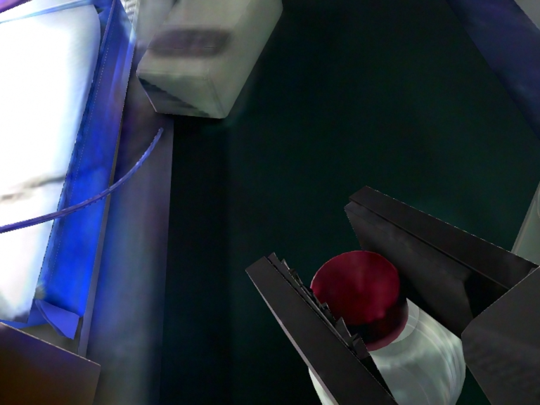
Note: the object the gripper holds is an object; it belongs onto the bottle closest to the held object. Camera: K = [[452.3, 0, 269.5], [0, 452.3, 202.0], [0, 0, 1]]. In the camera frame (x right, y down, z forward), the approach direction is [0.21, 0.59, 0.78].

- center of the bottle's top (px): [381, 309]
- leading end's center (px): [363, 313]
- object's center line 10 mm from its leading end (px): [356, 293]
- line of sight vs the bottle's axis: 23 degrees
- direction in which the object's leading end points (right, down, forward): [0.33, 0.70, 0.64]
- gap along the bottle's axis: 9.8 mm
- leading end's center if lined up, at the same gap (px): [381, 295]
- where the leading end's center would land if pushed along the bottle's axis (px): [365, 325]
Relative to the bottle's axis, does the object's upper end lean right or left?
left
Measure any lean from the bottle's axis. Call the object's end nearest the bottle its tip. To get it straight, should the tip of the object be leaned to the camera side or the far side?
Lean it 9° to the far side.
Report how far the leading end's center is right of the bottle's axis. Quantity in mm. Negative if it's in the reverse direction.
-5.4
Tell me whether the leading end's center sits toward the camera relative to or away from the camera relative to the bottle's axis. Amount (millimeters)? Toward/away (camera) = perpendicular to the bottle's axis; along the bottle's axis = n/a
5.4 mm toward
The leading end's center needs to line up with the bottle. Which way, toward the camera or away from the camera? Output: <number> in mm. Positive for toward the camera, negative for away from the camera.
-5.4
